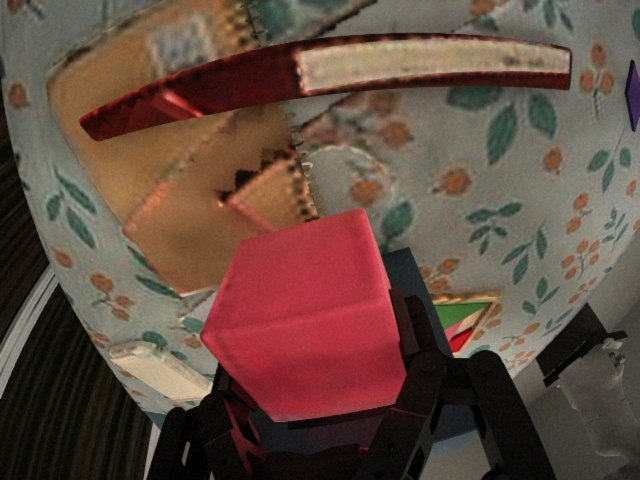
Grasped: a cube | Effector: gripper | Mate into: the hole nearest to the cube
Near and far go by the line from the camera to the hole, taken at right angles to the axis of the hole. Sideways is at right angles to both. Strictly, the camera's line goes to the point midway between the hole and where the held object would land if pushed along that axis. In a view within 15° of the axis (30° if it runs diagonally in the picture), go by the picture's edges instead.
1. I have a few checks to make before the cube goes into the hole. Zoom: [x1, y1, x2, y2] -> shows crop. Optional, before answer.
[190, 190, 480, 480]
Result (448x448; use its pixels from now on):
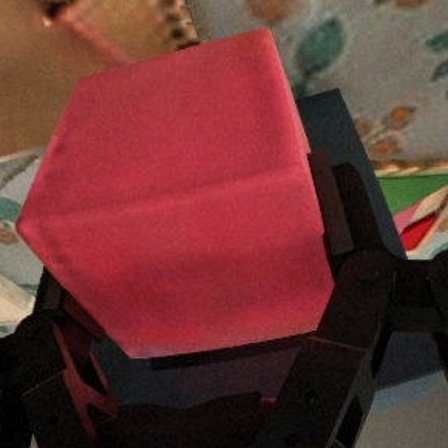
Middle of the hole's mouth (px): (232, 278)
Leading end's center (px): (234, 260)
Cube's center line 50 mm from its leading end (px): (188, 158)
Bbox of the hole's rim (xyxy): [148, 190, 338, 371]
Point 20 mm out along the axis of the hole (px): (220, 256)
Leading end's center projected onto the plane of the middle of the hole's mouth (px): (251, 293)
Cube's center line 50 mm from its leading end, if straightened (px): (192, 178)
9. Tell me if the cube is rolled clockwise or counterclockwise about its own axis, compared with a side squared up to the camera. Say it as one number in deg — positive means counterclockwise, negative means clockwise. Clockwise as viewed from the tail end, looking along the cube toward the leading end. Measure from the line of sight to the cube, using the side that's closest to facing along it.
-17
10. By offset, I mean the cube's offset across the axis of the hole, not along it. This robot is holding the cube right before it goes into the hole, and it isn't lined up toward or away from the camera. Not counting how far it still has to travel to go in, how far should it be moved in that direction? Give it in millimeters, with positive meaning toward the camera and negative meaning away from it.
-10.6 mm
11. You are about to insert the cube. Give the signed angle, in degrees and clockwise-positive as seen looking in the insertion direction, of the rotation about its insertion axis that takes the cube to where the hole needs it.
-2°
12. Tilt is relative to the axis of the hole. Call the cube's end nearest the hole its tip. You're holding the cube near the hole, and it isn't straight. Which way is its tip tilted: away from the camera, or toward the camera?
toward
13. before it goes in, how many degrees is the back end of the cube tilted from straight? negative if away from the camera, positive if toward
-9°
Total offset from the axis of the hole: 11.4 mm
